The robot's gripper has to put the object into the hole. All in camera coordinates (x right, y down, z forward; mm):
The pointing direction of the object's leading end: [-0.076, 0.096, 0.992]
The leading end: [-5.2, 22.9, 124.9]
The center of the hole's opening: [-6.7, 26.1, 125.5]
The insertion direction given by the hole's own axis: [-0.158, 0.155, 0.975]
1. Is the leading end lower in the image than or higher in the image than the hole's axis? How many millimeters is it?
3.1 mm higher
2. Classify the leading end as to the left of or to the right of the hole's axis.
right
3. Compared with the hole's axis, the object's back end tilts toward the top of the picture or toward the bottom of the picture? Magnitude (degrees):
3° down
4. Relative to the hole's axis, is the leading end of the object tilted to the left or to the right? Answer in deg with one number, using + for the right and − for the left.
5
